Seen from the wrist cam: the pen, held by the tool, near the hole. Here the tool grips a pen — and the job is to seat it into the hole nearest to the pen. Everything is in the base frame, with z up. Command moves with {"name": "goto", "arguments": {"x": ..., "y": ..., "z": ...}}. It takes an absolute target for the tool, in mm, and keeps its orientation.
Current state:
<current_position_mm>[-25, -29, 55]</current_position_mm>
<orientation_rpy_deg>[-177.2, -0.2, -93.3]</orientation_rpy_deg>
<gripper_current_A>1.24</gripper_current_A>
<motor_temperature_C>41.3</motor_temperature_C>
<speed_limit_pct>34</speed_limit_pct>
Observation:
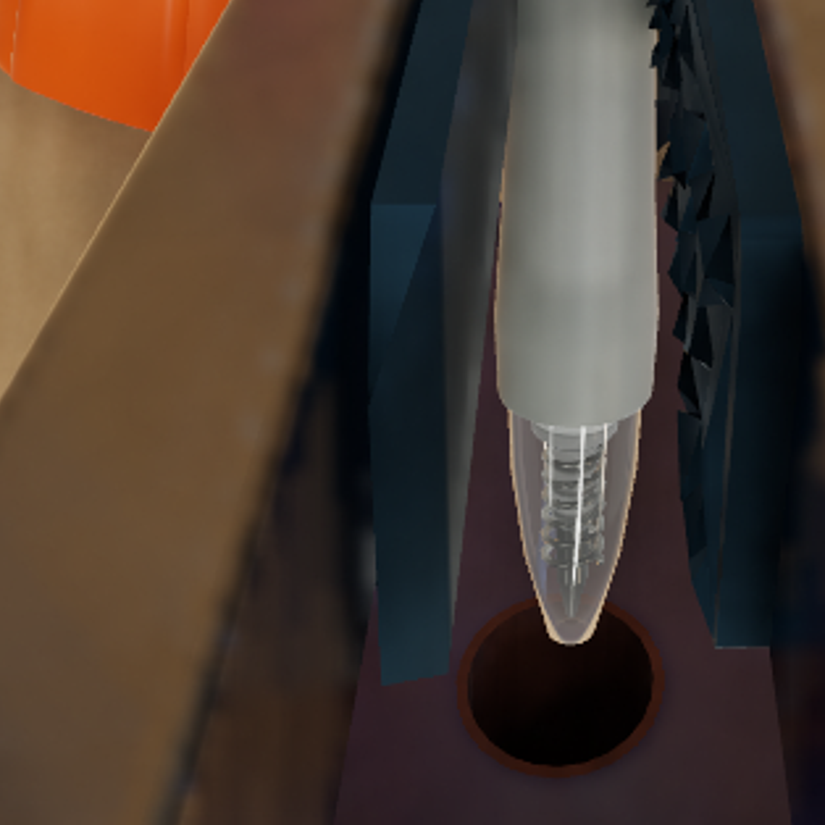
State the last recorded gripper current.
1.24 A
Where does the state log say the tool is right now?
[-25, -29, 55]
